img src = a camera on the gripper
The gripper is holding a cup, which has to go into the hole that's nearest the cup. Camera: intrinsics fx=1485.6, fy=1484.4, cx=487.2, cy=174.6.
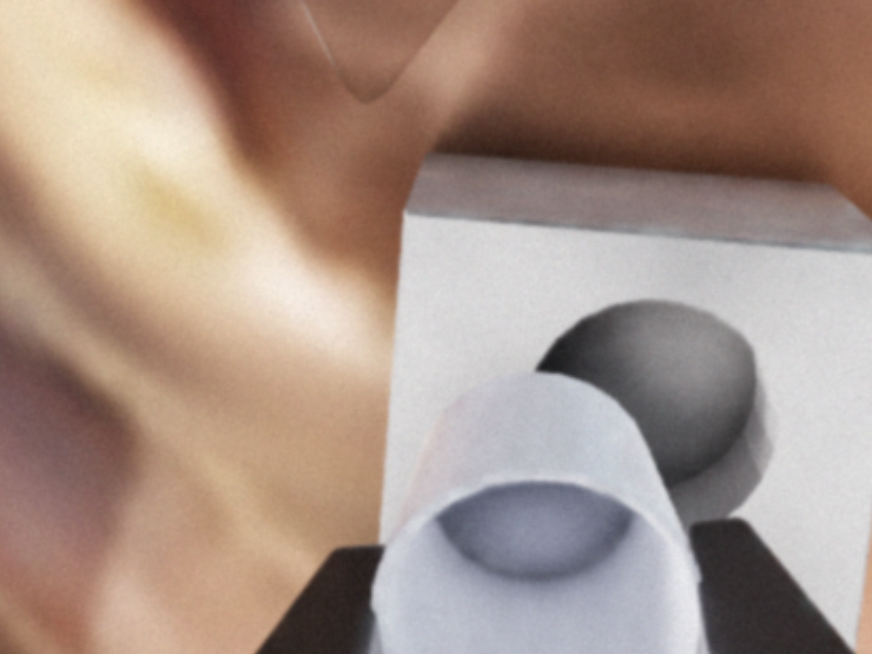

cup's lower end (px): (534, 476)
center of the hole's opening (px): (650, 422)
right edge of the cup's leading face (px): (652, 461)
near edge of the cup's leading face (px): (516, 368)
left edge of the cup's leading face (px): (417, 491)
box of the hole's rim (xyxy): [522, 298, 778, 543]
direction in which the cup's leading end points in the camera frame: [0.02, -0.28, 0.96]
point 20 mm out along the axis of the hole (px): (674, 515)
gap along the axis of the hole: 13.3 mm
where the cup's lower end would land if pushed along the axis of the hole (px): (532, 419)

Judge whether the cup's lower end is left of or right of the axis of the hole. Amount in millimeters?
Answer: left, 10.0 mm

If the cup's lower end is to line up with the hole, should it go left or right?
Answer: right

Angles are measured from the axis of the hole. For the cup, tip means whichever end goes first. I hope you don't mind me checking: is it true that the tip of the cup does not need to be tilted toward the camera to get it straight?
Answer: Yes

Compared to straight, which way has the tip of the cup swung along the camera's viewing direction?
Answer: Toward the camera

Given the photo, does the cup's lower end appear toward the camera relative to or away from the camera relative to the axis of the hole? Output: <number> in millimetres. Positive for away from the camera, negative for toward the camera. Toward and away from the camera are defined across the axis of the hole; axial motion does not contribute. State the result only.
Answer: -1.7

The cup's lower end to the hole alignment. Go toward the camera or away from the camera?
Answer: away
